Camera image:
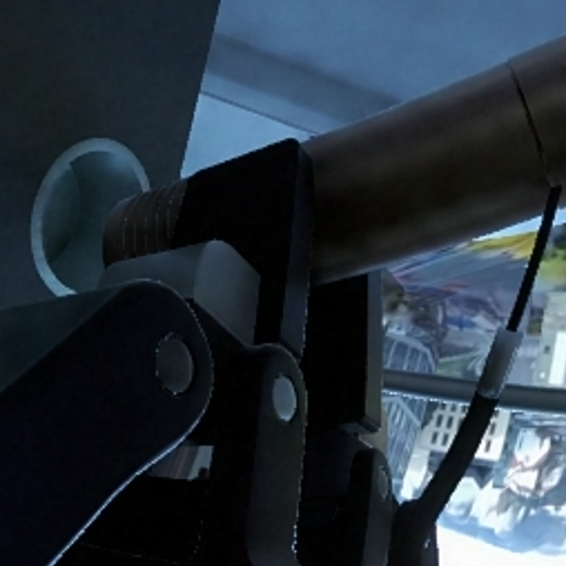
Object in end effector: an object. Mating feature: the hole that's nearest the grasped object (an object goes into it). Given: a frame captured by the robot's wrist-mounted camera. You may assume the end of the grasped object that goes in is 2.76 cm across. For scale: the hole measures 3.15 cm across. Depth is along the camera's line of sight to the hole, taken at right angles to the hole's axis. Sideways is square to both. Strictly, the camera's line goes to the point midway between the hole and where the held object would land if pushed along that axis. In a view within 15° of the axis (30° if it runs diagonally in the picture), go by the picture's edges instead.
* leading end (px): (145, 261)
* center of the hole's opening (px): (97, 222)
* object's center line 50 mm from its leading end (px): (375, 193)
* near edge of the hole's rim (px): (43, 208)
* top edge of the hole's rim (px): (113, 152)
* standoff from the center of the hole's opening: 12 mm
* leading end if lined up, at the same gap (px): (139, 231)
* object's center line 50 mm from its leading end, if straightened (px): (379, 304)
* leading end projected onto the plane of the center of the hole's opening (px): (104, 251)

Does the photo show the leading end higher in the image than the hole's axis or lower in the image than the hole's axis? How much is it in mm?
lower, 6 mm

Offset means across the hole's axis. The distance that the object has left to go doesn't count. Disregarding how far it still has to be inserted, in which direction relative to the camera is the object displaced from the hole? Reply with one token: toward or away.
away

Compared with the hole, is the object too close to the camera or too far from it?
Too far

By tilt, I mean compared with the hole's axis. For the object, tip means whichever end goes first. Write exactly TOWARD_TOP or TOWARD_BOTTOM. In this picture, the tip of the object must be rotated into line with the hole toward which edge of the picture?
TOWARD_TOP

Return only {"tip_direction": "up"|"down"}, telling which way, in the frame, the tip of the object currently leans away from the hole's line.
{"tip_direction": "down"}
